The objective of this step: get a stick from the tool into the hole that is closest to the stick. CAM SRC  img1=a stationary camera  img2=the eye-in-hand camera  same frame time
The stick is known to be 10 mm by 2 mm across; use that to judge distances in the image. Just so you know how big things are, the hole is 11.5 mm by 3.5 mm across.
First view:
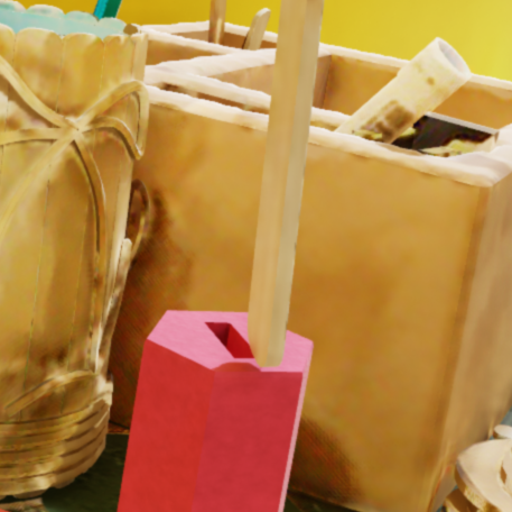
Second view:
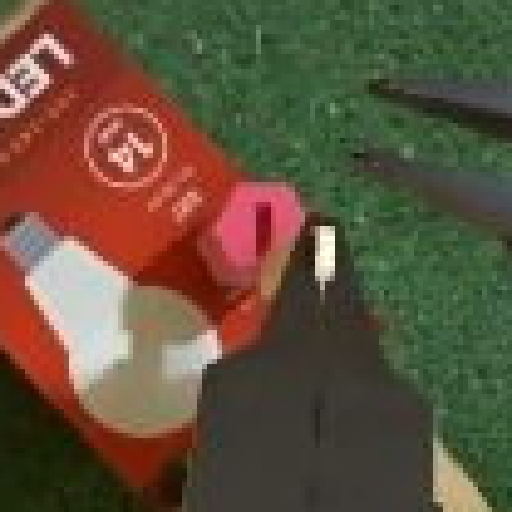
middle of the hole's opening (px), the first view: (232, 339)
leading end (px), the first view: (262, 358)
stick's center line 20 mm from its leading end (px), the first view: (280, 197)
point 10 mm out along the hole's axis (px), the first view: (245, 263)
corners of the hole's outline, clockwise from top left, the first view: (204, 322), (229, 322), (261, 358), (234, 358)
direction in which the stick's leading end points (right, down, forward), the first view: [-0.11, 0.96, 0.25]
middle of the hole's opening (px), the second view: (263, 229)
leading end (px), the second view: (266, 274)
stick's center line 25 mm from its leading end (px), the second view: (273, 273)
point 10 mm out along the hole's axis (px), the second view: (270, 225)
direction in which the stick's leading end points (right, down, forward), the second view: [0.04, -0.04, 1.00]
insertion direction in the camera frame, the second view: [-0.05, 0.01, 1.00]
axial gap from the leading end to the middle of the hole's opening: 2 mm
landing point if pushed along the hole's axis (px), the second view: (264, 274)
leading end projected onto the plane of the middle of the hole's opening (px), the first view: (260, 372)
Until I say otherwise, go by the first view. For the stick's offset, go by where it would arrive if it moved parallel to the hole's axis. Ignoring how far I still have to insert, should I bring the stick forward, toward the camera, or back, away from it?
I should bring it back.
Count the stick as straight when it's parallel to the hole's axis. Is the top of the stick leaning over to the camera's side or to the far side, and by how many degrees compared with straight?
To the camera's side, 5 degrees.
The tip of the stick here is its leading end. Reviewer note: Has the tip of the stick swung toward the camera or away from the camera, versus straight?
The tip has swung 5° away from the camera.
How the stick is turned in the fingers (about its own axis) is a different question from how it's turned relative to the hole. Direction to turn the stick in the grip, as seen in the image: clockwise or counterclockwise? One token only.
clockwise
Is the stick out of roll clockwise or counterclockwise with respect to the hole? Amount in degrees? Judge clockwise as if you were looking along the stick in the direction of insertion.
7° clockwise
